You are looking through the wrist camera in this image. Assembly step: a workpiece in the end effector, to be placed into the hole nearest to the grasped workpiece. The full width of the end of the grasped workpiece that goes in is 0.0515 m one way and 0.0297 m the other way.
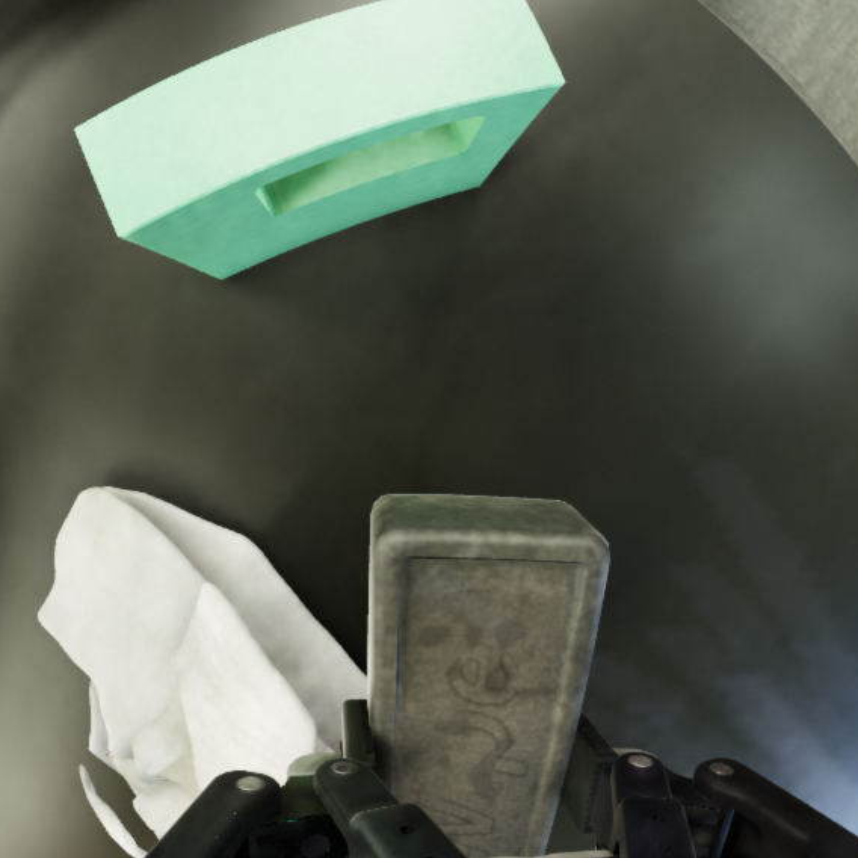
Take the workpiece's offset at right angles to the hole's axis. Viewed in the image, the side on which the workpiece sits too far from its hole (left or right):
Left
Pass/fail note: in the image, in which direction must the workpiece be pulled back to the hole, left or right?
Right
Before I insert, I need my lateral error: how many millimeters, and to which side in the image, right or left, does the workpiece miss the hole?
2.6 mm, left
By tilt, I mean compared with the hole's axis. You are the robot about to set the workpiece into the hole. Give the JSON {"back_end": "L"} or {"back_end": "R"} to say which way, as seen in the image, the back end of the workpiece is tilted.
{"back_end": "L"}
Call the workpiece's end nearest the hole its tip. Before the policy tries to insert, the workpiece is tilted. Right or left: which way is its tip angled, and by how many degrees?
Right, 22 degrees
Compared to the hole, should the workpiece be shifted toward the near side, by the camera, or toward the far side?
Toward the far side, 24.3 mm.
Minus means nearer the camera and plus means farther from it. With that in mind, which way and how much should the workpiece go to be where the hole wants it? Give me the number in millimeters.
+24.3 mm
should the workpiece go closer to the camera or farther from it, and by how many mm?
farther from the camera, 24.3 mm
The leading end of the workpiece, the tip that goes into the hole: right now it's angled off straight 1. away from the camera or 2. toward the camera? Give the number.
1
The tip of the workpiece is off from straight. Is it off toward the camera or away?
away
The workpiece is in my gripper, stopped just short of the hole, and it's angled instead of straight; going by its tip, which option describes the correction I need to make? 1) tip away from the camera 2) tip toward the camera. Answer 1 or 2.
2
